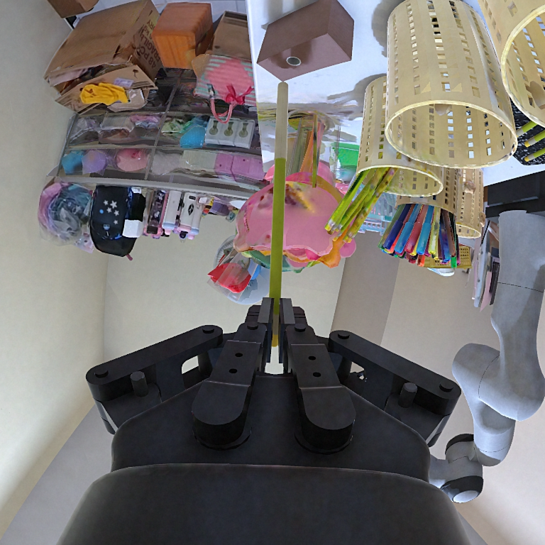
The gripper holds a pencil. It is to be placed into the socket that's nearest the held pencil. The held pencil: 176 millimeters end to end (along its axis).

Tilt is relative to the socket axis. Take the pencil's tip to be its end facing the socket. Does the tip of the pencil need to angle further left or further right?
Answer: Further right

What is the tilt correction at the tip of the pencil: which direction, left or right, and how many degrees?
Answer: Right, 7°

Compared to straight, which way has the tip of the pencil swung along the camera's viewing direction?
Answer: Away from the camera

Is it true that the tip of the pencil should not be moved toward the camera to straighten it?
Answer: No

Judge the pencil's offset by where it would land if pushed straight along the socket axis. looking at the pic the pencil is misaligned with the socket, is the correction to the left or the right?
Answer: to the right

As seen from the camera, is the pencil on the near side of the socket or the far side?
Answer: far

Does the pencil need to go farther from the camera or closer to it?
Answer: Closer to the camera, by 6.4 mm.
